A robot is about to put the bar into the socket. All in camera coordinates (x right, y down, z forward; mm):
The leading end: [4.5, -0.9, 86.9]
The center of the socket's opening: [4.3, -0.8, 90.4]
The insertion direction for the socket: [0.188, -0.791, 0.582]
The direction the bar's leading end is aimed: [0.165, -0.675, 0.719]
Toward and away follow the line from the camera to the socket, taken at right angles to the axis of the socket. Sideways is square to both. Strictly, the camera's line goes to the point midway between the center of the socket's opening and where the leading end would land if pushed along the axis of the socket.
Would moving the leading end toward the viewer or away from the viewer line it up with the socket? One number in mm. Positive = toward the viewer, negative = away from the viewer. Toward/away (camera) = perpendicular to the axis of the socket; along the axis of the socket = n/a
-2.9
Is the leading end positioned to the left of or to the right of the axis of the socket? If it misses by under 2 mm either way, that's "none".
none
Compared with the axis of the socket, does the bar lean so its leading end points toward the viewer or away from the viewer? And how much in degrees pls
10 degrees away
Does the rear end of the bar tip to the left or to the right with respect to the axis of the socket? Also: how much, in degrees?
0 degrees
